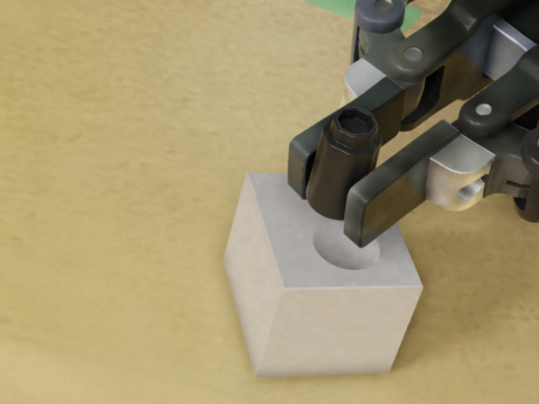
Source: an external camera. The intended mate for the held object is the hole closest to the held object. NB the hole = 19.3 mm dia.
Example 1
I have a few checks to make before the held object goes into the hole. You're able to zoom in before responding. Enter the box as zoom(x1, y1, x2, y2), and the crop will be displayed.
zoom(210, 40, 470, 300)
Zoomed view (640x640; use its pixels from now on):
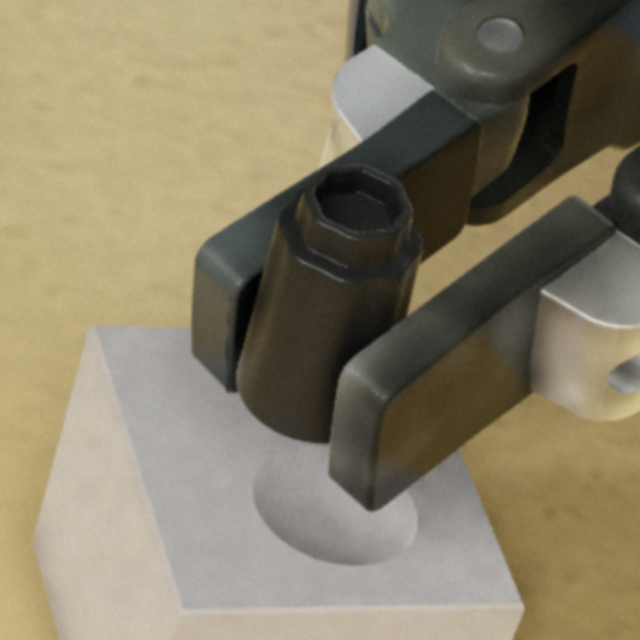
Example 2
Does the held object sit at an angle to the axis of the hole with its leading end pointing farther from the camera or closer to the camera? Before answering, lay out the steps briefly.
Leading end at [311, 388]
20 mm back along its center line: [343, 261]
If it were straight, that would be at [355, 252]
The difference has a component of 11.6 px closer to the camera
At about 5.67 px/mm, that's 11.6 / 5.67 = 2.0 mm
Its back end leans asin(2.0 / 20) = 6° that way, so its leading end points farther from the camera
=> farther
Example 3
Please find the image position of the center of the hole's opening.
[335, 505]
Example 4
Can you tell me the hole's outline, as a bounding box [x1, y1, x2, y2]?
[252, 446, 417, 565]
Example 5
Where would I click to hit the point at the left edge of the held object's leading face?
[238, 366]
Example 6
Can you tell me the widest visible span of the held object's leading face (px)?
152 px
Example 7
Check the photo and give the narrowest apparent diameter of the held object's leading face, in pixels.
108 px
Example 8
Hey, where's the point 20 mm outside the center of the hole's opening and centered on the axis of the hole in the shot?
[379, 376]
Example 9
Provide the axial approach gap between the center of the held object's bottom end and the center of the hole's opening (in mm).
15.2 mm
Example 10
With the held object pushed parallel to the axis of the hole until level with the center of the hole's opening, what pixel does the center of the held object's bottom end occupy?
[279, 485]
